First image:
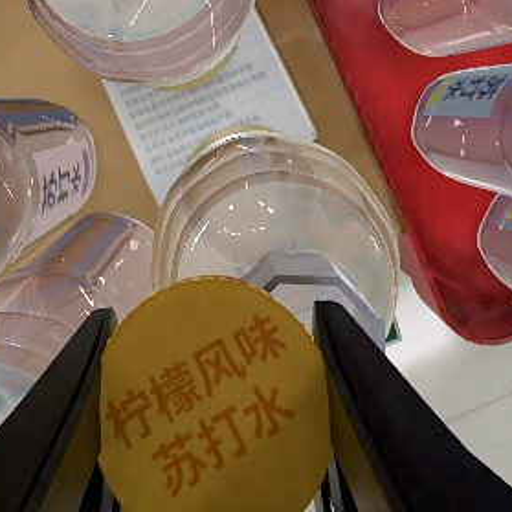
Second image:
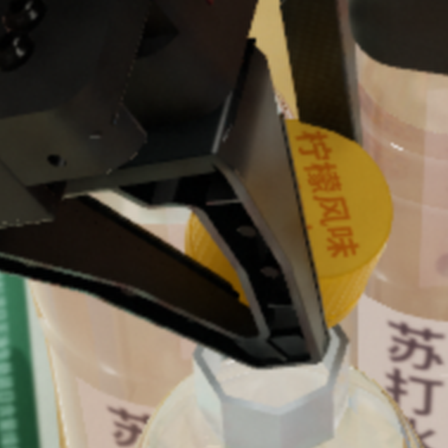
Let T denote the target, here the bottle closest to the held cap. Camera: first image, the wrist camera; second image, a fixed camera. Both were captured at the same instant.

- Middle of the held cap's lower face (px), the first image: (213, 385)
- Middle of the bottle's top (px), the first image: (307, 354)
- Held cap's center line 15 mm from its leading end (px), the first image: (211, 403)
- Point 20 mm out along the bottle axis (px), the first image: (330, 418)
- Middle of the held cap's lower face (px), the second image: (276, 254)
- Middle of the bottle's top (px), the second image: (270, 348)
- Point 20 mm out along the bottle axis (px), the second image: (267, 279)
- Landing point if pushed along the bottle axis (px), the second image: (277, 272)
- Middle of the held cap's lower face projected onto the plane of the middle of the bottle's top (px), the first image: (213, 370)

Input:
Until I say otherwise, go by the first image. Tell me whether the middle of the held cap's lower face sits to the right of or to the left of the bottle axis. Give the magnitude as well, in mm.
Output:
Left, 14.9 mm

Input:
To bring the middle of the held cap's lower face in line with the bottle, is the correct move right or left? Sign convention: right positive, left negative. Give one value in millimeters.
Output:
14.9

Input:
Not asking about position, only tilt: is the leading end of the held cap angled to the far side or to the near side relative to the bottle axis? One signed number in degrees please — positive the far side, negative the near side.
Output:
16

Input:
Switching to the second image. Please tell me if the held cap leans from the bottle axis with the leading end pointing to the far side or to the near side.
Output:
Far side
